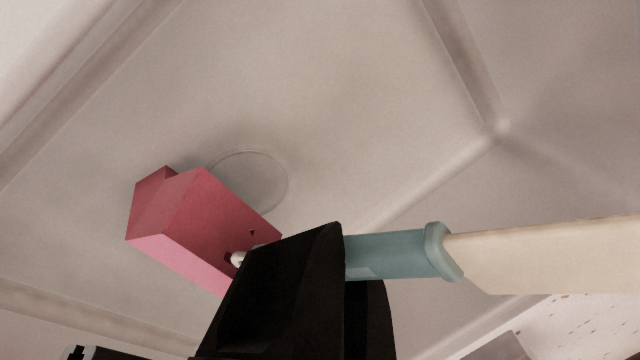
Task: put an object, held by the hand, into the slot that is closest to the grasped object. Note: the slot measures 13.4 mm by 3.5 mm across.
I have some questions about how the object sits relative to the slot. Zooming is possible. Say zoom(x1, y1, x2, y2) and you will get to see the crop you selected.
zoom(180, 220, 280, 320)
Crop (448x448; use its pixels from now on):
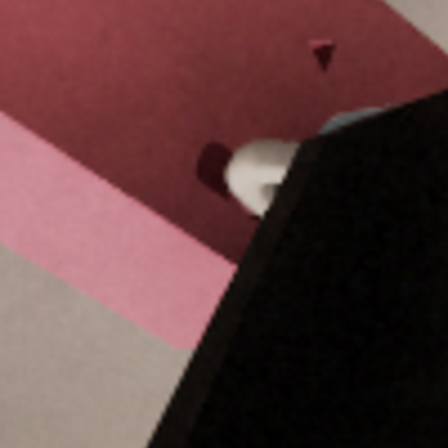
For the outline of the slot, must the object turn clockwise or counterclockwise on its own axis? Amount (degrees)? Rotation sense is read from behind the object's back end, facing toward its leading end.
Clockwise, 1 deg
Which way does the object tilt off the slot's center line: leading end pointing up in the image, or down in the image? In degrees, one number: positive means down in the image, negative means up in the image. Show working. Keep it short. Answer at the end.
Leading end at [255, 197]
10 mm back along its center line: [346, 191]
If it were straight, that would be at [347, 189]
The difference has a component of 1.6 px down in the image
At about 14.51 px/mm, that's 1.6 / 14.51 = 0.1 mm
Its back end leans asin(0.1 / 10) = 1° that way, so its leading end points up in the image
=> -1
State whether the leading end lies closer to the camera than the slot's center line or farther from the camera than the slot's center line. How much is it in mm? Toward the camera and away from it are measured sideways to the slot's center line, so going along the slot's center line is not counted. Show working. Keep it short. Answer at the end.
Leading end at [255, 197], slot at [261, 198]
Gap along the axis ≈ 4.2 mm
Pushed straight in, it lands at [220, 200]
Its miss has a component of 41.6 px closer to the camera
Scale that way ≈ 10.51 px/mm
Offset = 41.6 / 10.51 = 4.0 mm
=> Closer, 4.0 mm
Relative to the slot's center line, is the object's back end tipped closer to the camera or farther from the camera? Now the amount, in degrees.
Closer, 1 deg
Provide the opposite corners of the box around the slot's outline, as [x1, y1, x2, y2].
[196, 142, 323, 251]
